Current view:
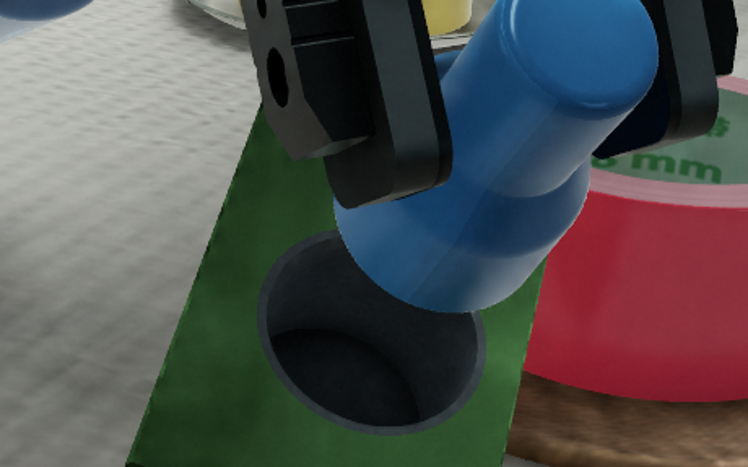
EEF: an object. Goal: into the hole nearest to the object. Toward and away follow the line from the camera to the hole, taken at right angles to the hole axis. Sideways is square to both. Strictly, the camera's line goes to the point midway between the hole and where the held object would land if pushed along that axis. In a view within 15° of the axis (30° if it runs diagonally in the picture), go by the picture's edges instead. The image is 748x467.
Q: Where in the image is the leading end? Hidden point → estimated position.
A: (440, 209)
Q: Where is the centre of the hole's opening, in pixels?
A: (374, 328)
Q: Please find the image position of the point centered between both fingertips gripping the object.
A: (515, 109)
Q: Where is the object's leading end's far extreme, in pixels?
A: (487, 128)
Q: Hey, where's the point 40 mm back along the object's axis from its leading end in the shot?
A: (557, 64)
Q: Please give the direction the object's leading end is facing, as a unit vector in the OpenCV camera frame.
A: [-0.34, 0.33, 0.88]
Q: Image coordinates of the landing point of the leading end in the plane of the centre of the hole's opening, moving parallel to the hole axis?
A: (373, 328)
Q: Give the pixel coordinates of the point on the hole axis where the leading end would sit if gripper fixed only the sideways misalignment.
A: (441, 209)
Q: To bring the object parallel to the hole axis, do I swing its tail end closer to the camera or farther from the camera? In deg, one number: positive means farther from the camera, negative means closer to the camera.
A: 9.1
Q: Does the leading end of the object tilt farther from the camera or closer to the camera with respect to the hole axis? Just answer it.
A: farther
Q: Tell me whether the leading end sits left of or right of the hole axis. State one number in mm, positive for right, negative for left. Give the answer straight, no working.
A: 0
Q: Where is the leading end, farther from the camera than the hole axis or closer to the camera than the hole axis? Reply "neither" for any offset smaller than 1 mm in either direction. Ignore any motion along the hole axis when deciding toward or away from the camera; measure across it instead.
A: neither
